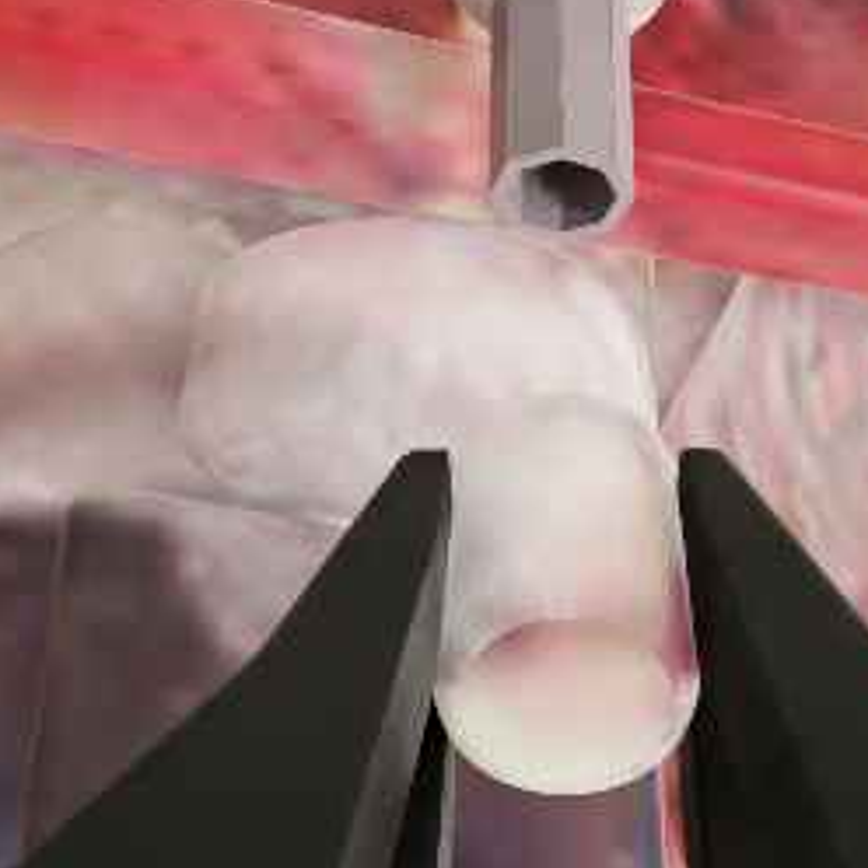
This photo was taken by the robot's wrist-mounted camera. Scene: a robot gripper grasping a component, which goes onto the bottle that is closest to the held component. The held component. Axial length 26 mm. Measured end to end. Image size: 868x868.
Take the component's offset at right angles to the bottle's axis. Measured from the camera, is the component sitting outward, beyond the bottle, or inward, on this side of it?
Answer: Inward
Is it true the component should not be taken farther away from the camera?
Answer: No
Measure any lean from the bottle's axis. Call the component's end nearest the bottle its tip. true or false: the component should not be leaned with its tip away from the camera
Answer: true
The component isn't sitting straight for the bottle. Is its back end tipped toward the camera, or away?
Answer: Toward
